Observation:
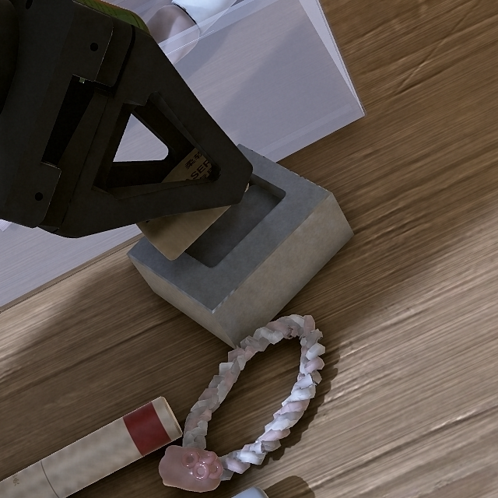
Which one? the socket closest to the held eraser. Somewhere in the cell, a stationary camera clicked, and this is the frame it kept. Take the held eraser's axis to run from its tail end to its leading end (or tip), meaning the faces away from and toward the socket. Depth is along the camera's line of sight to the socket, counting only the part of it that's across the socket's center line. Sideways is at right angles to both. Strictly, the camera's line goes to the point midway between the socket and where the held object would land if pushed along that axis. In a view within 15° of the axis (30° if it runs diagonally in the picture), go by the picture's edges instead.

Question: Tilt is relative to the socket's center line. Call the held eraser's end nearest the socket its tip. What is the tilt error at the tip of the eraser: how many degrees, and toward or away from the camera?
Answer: 8° toward the camera
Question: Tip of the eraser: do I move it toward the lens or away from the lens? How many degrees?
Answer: Away from the lens, 8°
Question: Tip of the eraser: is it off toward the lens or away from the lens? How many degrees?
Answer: Toward the lens, 8°
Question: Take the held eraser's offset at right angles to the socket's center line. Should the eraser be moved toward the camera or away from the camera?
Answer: away from the camera
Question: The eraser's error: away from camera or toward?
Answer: Toward the camera.
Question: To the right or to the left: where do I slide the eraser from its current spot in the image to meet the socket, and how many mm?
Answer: To the right, 7 mm
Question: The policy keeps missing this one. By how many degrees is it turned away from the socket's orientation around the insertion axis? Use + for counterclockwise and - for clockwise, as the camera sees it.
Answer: -12°
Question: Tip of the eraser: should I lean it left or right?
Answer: Left.
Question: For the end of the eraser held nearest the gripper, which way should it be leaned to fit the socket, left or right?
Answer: right
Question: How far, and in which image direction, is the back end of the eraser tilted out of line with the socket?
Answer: 11° to the left
